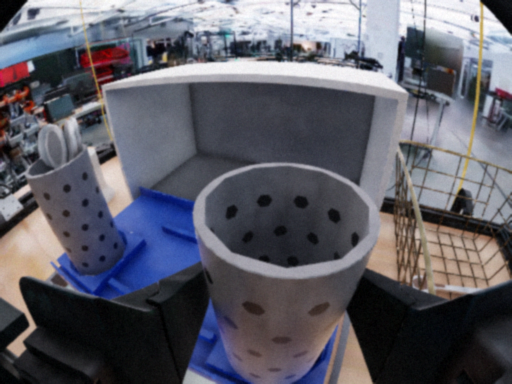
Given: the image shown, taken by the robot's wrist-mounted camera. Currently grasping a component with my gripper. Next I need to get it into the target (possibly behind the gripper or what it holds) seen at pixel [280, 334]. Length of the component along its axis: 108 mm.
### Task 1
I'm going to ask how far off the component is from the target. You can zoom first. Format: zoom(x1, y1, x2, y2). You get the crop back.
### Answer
zoom(140, 144, 380, 384)
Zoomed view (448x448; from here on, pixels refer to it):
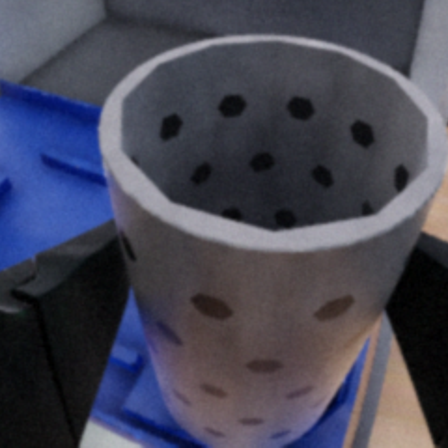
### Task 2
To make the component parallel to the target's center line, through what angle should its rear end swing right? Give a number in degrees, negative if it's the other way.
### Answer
0
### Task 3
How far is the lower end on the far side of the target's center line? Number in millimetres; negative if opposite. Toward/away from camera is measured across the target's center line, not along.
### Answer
-8.7
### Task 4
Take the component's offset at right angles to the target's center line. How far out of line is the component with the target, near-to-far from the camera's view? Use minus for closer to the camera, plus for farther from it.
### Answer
-8.7 mm
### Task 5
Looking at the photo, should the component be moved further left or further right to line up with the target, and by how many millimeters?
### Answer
Further right, 4.2 mm
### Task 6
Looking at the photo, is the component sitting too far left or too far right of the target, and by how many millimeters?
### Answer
Too far left, 4.2 mm
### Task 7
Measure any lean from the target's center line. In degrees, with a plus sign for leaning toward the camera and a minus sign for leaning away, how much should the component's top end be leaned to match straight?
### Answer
+2°
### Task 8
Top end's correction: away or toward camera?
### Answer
toward
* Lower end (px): (246, 373)
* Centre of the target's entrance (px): (262, 355)
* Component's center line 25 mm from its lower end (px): (251, 342)
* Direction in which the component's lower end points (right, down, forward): [0.00, 0.85, 0.53]
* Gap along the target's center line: 2.6 mm
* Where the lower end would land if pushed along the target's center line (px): (246, 376)
